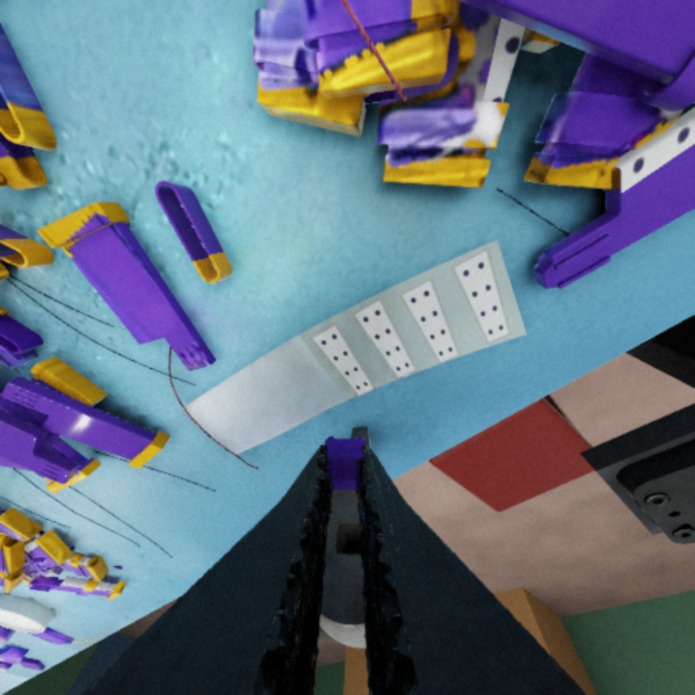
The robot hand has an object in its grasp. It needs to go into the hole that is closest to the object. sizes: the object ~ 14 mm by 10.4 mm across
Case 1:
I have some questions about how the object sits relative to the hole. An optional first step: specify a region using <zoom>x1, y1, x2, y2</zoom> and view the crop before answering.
<zoom>250, 430, 440, 620</zoom>
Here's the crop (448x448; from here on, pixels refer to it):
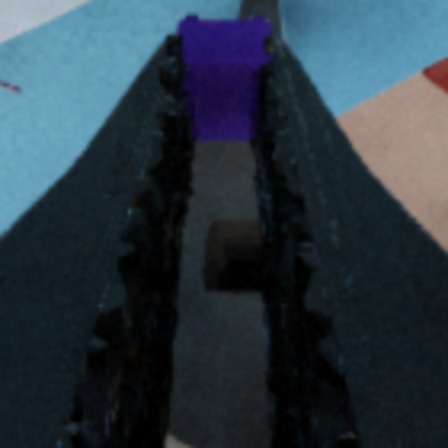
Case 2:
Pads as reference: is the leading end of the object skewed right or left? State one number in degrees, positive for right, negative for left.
0
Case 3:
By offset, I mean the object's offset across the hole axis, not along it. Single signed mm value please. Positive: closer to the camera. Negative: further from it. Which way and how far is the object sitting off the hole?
-6.7
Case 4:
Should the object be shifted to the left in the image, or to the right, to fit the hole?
It should be shifted to the left.
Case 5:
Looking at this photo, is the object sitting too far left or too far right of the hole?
It's sitting too far right.
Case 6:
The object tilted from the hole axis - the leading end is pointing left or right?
left
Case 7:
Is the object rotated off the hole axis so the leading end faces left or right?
left
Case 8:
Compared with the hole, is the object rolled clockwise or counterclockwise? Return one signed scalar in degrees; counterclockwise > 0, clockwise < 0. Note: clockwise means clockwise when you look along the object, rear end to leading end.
3
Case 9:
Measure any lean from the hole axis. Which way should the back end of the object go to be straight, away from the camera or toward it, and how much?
Away from the camera, 13 degrees.
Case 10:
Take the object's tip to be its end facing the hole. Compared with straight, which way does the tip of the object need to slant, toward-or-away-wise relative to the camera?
Toward the camera
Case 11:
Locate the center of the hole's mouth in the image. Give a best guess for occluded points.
(245, 254)
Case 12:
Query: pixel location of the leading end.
(224, 119)
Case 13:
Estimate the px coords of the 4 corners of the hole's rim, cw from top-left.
(208, 219), (287, 219), (287, 293), (200, 291)
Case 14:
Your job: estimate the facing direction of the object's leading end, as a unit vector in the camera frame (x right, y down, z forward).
[0.00, 0.80, 0.59]
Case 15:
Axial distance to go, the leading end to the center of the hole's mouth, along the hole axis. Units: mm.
26.2 mm
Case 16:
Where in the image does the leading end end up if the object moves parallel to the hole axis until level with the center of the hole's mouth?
(248, 210)
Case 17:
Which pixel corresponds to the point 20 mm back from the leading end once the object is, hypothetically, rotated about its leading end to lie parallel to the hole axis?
(201, 35)
